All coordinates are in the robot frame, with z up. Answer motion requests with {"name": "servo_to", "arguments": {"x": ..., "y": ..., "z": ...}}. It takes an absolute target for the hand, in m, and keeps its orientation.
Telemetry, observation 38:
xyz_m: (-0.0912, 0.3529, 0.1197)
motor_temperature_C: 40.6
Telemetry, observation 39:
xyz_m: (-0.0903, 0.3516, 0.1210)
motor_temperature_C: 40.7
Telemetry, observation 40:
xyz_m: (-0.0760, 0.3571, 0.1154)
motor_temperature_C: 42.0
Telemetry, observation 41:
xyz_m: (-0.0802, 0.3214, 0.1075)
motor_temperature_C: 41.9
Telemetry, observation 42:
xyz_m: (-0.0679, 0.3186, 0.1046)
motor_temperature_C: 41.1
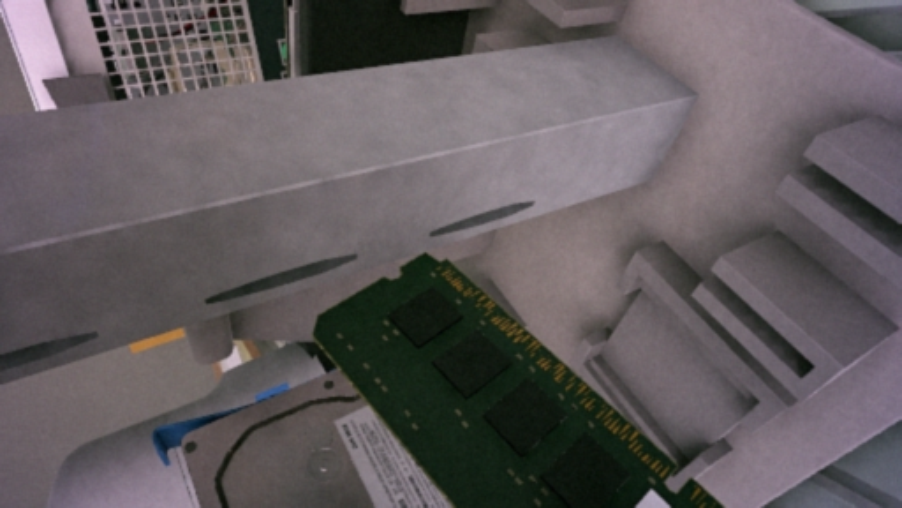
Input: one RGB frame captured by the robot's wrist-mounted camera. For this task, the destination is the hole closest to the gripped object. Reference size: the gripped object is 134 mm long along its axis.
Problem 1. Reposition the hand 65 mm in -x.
{"name": "servo_to", "arguments": {"x": -0.1329, "y": 0.3186, "z": 0.1046}}
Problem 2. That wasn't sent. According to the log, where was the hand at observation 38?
(-0.0912, 0.3529, 0.1197)
